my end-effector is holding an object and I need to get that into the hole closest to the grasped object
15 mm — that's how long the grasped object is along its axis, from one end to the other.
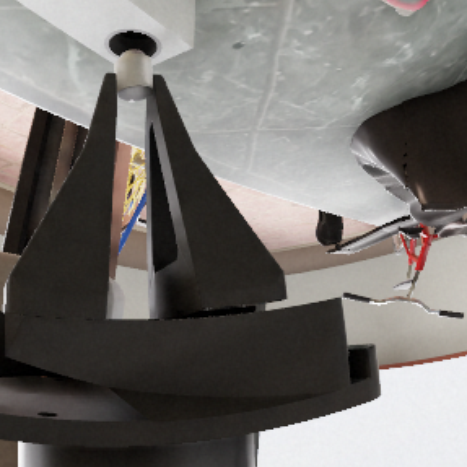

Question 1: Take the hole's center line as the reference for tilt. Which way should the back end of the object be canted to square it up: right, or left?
It should be canted left.
